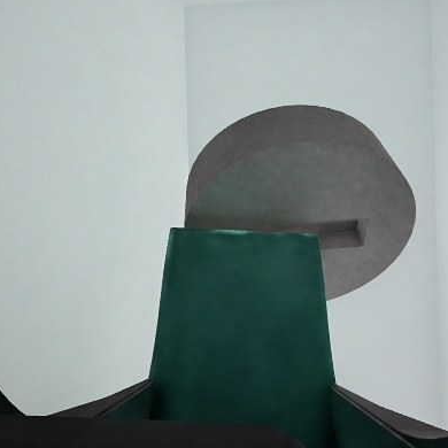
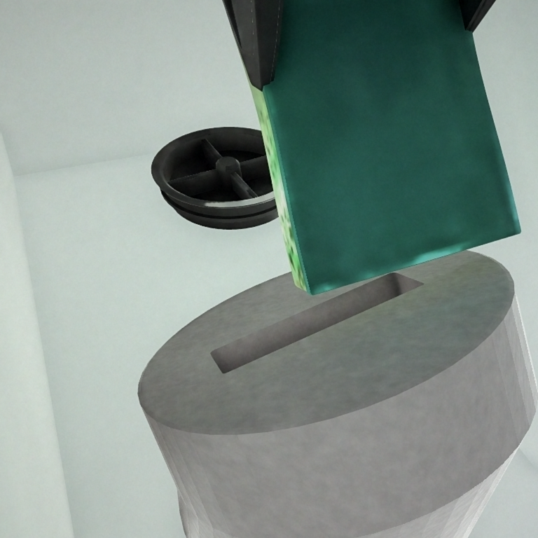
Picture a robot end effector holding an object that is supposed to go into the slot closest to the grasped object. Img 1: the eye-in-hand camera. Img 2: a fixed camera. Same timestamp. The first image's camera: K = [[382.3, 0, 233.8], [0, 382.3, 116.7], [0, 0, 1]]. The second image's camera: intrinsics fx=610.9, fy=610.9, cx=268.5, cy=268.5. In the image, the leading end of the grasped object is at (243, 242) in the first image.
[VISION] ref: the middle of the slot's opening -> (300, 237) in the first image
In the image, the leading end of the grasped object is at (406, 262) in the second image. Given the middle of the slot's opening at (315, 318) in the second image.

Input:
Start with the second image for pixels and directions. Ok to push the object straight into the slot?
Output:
No. Tilt the object's back end 3 degrees to the left and 9 degrees toward the viewer, pivoting on its leading end. Turn it 4 degrees anticlockwise, as seen from its back end. Shift the object 3.2 cm to the left. Then slide it straight in.

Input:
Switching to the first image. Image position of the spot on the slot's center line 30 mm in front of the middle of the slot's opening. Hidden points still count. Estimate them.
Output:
(314, 289)

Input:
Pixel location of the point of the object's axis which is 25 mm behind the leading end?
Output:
(242, 293)

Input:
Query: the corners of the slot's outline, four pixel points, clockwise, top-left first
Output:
(232, 228), (369, 217), (363, 246), (234, 257)

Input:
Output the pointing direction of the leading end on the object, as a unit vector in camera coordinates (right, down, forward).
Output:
[0.03, -0.61, 0.79]

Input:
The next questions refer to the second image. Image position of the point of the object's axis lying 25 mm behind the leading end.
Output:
(387, 183)

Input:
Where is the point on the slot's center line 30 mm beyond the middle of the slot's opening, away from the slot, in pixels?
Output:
(286, 231)

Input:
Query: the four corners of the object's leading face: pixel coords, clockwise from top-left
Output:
(295, 289), (487, 231), (523, 233), (311, 297)

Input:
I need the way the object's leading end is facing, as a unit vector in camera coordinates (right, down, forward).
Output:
[0.26, 0.96, 0.13]

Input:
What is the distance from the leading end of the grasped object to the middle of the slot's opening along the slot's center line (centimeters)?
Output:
1.0

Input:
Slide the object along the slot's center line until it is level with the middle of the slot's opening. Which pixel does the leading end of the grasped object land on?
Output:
(414, 289)

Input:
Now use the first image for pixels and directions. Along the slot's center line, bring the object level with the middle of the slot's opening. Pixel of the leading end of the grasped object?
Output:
(241, 227)

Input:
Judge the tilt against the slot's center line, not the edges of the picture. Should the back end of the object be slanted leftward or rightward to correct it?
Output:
It should be slanted rightward.

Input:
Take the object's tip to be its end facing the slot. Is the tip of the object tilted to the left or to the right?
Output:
The tip is tilted to the right.

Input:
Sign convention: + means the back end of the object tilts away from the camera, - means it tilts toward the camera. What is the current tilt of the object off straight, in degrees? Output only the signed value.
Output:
+6
